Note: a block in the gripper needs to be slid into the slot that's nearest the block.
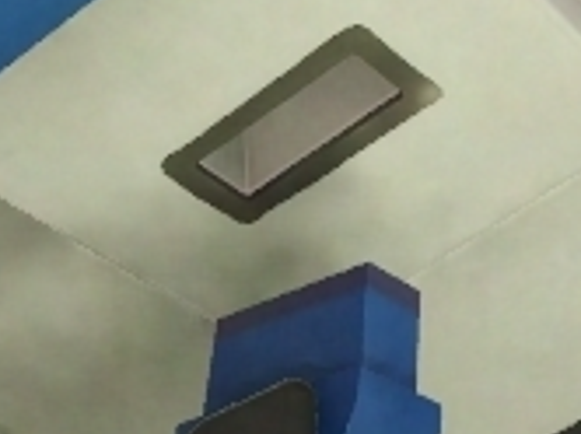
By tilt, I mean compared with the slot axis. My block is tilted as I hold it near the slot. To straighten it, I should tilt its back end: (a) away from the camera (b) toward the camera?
b

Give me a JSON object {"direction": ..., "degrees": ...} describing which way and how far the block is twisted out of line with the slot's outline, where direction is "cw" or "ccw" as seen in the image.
{"direction": "ccw", "degrees": 4}

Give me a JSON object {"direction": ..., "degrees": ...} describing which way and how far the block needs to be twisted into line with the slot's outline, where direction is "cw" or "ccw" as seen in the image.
{"direction": "cw", "degrees": 4}

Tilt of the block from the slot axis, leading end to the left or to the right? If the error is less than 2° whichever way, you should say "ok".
right

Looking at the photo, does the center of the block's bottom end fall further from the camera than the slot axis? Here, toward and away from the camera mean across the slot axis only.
yes

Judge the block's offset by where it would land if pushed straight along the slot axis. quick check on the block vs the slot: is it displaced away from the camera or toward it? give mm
away from the camera, 8 mm
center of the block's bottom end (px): (315, 305)
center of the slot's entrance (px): (298, 131)
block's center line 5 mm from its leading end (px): (310, 361)
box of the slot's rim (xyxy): [191, 51, 407, 204]
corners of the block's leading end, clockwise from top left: (216, 319), (368, 261), (421, 291), (269, 344)
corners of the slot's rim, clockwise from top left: (191, 166), (354, 51), (407, 95), (247, 204)
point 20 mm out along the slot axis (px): (319, 313)
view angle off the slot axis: 45°
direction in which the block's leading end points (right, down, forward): [0.06, -0.77, 0.64]
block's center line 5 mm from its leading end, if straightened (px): (321, 354)
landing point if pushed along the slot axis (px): (303, 190)
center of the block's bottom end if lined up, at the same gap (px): (311, 245)
